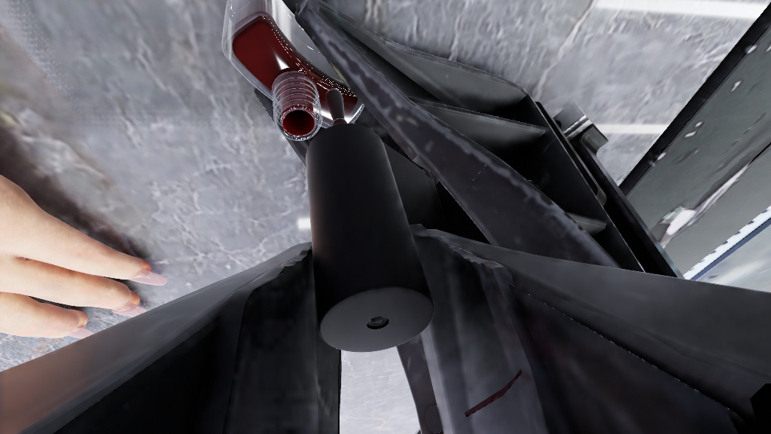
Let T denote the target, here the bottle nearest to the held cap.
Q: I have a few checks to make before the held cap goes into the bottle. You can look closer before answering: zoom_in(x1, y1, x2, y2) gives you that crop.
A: zoom_in(250, 40, 450, 240)
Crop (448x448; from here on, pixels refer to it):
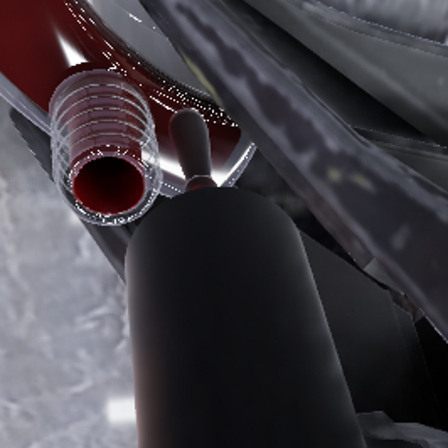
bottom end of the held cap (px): x=186, y=122
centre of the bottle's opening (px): x=109, y=186
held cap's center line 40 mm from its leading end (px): x=236, y=385
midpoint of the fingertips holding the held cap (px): x=256, y=414
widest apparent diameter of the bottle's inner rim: 68 px
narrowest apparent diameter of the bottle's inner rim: 54 px
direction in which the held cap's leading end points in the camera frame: [-0.18, -0.69, 0.70]

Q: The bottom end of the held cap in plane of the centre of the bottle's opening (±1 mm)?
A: yes
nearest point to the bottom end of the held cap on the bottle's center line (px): x=109, y=191
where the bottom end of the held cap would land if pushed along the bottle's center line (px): x=186, y=118

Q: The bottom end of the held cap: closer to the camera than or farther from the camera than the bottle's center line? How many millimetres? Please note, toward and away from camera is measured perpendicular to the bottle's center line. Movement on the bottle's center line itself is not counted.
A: closer, 8 mm

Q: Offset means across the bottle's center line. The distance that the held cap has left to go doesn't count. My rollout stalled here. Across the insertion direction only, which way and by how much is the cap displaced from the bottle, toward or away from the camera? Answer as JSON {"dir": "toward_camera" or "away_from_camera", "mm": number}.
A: {"dir": "toward_camera", "mm": 8}

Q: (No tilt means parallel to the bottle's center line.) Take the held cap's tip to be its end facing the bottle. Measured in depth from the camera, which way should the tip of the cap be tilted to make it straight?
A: Toward the camera

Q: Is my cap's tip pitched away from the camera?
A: Yes.
